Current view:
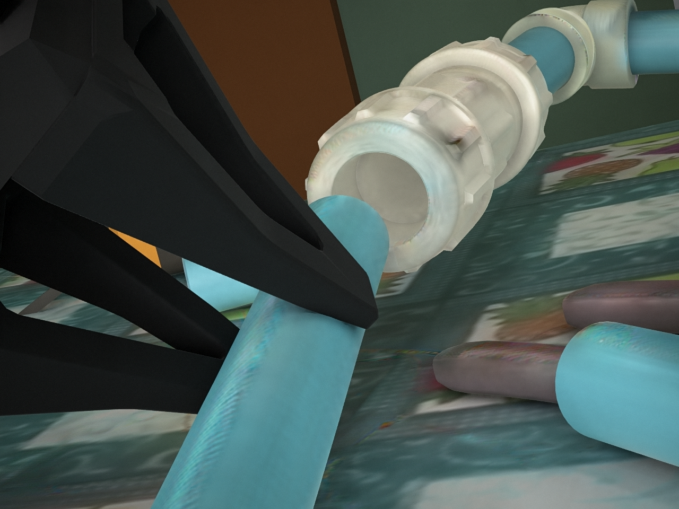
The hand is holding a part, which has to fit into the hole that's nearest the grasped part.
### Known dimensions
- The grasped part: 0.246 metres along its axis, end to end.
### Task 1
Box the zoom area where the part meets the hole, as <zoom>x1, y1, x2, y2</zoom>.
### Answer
<zoom>60, 30, 450, 420</zoom>
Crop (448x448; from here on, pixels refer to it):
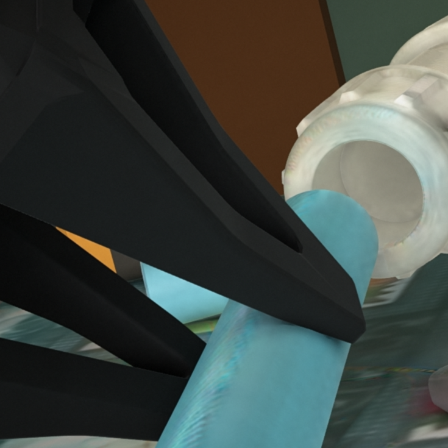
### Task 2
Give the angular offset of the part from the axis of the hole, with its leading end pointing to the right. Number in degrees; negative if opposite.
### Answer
-12.2
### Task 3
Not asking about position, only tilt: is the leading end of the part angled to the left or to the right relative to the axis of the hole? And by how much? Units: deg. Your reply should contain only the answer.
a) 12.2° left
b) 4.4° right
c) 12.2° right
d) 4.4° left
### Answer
a
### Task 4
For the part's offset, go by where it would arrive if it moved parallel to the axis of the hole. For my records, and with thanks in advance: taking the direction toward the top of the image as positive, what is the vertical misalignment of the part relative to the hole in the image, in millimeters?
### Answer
-4.4 mm
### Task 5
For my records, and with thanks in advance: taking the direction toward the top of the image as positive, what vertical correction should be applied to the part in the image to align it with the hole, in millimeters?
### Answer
+4.4 mm
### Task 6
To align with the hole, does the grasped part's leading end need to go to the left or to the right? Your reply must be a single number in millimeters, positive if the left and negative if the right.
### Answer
-3.2
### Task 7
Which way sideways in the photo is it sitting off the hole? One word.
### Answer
left
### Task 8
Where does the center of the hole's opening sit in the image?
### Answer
(366, 195)
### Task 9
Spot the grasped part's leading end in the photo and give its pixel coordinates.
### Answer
(322, 242)
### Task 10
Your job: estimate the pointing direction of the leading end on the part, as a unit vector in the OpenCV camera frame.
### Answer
[0.13, -0.34, 0.93]
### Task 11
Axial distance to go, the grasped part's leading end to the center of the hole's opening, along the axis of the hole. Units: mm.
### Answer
16.5 mm
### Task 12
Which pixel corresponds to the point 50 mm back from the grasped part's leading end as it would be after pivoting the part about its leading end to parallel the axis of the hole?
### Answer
(216, 339)
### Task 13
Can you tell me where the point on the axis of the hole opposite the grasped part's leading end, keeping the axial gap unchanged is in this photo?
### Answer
(338, 221)
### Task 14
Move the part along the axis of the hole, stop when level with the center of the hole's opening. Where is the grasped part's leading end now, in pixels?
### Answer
(350, 215)
